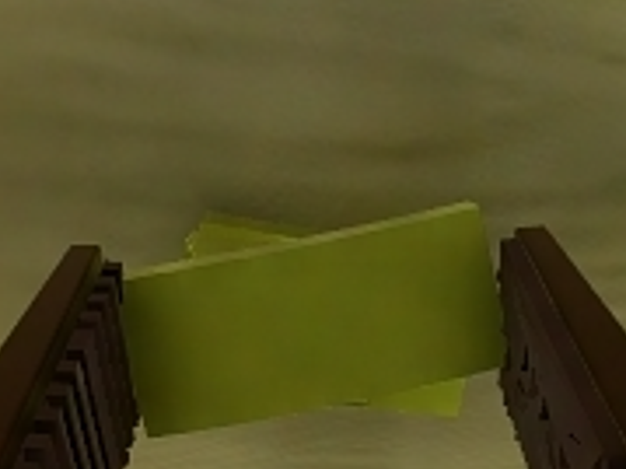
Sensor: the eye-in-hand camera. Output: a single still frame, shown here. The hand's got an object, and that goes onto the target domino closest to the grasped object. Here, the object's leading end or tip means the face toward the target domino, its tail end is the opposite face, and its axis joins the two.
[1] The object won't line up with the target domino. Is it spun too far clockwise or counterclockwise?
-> It's spun 21° too far counterclockwise.

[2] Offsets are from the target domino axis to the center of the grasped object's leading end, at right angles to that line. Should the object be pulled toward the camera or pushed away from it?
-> pushed

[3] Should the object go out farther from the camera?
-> Yes

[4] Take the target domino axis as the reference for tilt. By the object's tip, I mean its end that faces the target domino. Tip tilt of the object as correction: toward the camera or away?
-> As correction, the tip should be tilted 9° toward the camera.

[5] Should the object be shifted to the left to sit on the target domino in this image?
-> No
